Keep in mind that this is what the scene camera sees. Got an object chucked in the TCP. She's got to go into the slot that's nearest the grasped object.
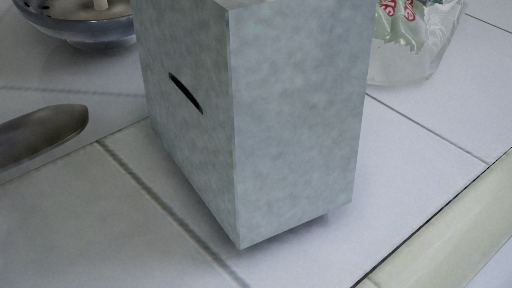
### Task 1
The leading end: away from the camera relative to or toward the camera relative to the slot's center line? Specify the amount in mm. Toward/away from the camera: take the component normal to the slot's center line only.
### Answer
away, 3.9 mm

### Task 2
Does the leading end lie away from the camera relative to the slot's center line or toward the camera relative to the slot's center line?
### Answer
away

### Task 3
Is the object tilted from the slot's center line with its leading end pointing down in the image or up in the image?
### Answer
up

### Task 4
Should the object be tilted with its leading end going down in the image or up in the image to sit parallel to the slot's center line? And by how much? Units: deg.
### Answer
down, 9°

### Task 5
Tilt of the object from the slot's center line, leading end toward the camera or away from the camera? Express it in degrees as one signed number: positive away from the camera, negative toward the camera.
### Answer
12

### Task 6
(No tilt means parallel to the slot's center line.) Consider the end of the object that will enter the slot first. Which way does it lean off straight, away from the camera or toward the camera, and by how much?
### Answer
Away from the camera, 12°
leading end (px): (86, 107)
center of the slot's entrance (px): (184, 90)
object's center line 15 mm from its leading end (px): (36, 130)
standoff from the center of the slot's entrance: 28.5 mm
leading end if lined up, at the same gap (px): (90, 116)
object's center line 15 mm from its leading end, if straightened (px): (31, 122)
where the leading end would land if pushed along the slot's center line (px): (178, 82)
